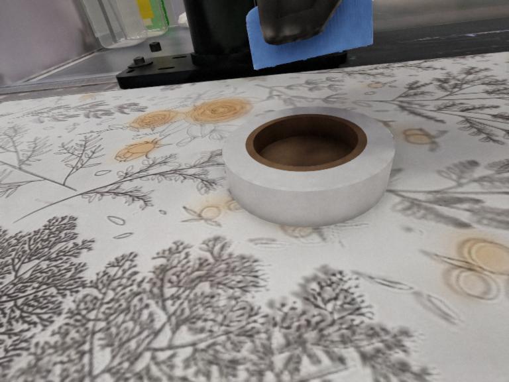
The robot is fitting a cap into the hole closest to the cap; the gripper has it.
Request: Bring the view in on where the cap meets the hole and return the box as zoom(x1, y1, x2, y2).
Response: zoom(220, 10, 420, 210)
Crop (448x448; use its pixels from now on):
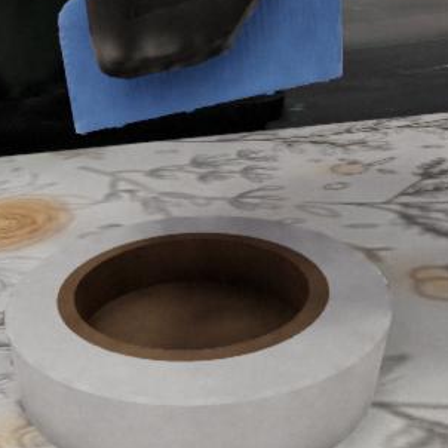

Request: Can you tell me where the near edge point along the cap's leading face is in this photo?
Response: (200, 109)

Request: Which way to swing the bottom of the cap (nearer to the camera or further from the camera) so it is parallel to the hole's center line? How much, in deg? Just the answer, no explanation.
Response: further, 12.8°

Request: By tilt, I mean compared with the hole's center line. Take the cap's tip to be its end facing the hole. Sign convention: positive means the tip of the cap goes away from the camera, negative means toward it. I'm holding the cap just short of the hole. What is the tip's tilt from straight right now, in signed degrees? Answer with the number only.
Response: -12.8

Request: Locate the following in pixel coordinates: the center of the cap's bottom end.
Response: (202, 108)

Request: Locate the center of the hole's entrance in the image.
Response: (187, 286)

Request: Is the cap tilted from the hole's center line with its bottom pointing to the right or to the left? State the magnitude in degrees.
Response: right, 6.7°

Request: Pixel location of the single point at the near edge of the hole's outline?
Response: (186, 350)

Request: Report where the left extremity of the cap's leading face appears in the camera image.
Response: (78, 135)

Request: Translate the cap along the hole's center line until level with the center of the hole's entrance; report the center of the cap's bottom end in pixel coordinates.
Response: (201, 292)

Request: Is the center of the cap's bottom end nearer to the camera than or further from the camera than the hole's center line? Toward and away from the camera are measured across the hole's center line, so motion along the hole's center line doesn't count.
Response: nearer

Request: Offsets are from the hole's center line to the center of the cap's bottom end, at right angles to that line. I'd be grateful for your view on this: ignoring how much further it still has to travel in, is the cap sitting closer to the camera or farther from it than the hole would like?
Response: closer

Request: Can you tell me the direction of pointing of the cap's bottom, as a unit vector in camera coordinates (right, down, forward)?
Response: [0.20, 0.89, 0.40]

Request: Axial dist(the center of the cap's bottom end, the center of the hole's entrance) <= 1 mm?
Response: no

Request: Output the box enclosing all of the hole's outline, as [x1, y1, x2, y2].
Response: [74, 238, 309, 349]

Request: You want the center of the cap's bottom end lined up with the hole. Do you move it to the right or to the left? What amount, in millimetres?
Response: left, 2.1 mm
